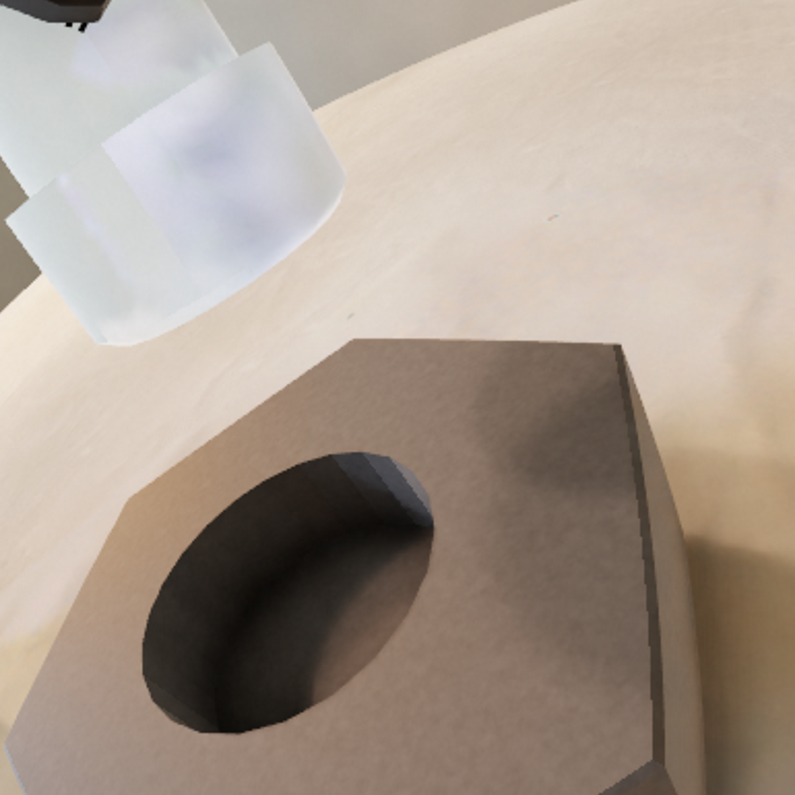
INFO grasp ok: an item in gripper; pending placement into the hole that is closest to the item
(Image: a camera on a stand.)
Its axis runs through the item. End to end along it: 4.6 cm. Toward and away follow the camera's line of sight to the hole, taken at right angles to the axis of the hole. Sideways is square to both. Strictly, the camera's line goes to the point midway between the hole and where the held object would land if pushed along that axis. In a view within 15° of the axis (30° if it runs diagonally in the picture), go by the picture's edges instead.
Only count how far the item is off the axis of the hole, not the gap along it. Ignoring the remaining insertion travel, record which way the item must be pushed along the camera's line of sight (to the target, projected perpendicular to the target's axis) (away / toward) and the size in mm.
Toward, 17.0 mm

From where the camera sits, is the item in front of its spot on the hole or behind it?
behind
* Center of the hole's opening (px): [272, 579]
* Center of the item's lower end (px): [222, 262]
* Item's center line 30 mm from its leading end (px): [87, 65]
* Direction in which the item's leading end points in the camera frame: [0.51, 0.73, 0.47]
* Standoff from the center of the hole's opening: 29.7 mm
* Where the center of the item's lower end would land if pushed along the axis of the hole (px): [345, 425]
